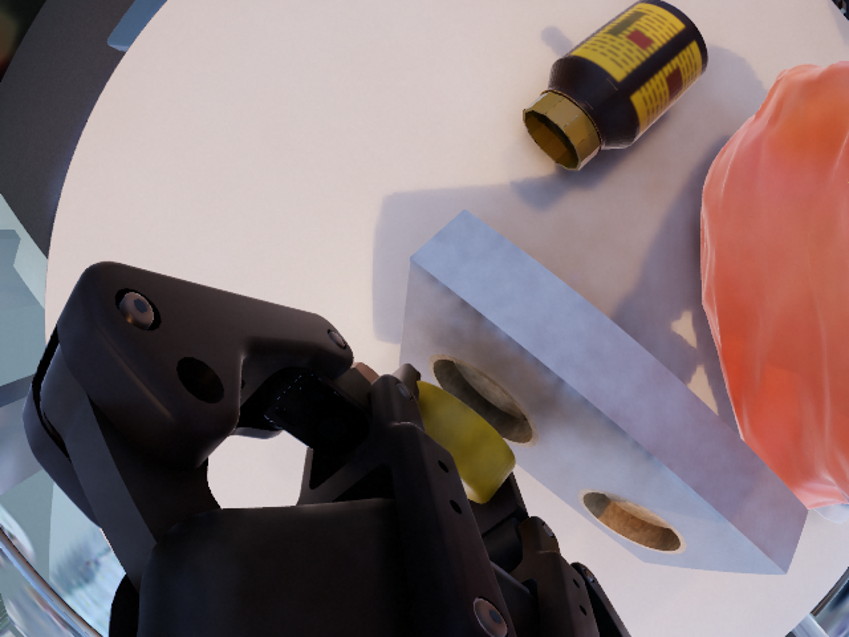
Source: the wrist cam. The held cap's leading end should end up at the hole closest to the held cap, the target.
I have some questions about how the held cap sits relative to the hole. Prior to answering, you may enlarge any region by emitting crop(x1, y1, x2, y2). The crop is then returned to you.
crop(340, 280, 600, 540)
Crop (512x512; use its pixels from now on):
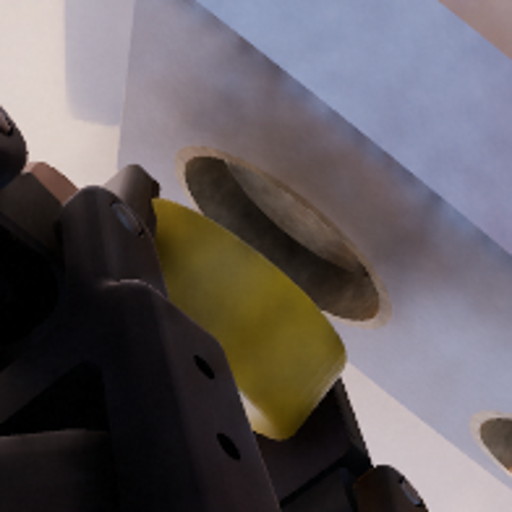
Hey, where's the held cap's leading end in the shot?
[244, 283]
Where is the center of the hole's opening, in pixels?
[278, 243]
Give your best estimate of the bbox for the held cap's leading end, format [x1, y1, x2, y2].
[146, 191, 351, 366]
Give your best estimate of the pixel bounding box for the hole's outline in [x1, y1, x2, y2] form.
[184, 155, 379, 321]
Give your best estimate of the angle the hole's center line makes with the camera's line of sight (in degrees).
72 degrees
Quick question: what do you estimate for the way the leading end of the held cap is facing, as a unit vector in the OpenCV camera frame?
[0.65, -0.66, 0.37]
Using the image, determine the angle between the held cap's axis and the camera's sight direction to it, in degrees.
76 degrees
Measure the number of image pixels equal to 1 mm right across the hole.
5.7
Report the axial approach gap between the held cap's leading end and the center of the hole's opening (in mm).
11.9 mm
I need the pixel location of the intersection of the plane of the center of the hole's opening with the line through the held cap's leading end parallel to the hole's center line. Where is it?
[289, 229]
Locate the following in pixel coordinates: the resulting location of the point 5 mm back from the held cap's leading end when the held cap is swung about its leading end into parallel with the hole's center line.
[224, 307]
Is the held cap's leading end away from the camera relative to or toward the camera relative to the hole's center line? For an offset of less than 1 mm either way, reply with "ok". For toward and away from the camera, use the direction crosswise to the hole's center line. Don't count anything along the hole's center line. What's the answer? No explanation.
Toward
